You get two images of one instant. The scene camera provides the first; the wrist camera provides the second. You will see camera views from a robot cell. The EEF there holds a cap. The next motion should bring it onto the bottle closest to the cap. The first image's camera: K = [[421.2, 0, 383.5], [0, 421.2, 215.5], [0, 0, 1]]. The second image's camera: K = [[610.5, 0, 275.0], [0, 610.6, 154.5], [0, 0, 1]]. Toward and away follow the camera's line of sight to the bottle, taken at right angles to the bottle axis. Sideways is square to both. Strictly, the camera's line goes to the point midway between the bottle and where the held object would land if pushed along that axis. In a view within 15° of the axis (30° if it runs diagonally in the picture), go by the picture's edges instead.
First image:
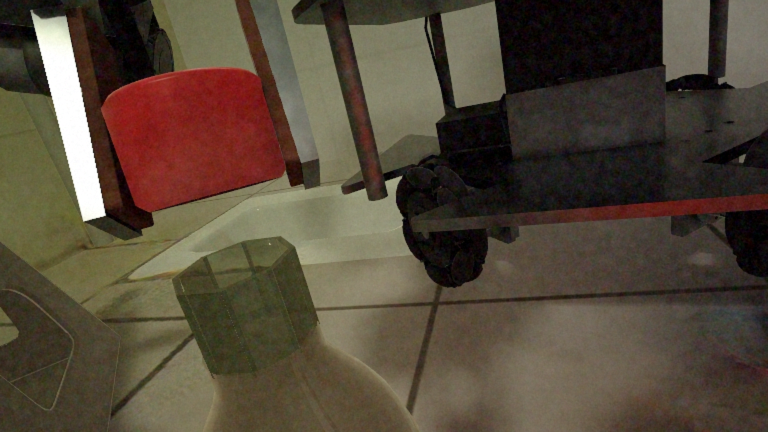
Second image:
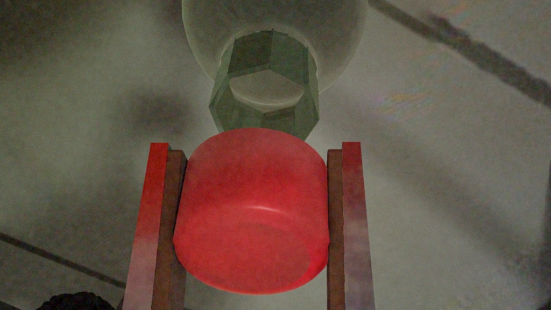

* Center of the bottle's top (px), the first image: [234, 262]
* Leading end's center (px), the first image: [219, 193]
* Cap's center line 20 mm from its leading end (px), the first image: [188, 102]
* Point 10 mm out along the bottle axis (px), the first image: [217, 219]
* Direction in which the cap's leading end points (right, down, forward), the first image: [0.26, 0.96, 0.13]
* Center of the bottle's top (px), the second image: [263, 113]
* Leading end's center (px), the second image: [257, 172]
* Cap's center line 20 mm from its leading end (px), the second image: [251, 246]
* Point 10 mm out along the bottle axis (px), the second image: [261, 136]
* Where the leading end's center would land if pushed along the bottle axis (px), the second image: [261, 139]
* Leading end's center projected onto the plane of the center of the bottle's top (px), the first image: [239, 249]
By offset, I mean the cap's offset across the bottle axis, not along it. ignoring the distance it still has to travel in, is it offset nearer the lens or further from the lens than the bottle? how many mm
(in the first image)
further from the lens, 7 mm
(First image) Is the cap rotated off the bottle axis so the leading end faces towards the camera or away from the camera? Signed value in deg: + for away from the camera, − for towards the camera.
-11
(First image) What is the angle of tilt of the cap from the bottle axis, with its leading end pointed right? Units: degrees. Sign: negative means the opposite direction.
-2
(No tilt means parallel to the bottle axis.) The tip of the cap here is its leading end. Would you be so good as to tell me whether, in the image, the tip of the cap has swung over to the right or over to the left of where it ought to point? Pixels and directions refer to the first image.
It has swung 2° over to the left.
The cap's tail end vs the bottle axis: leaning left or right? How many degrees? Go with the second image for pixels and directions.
Right, 1°
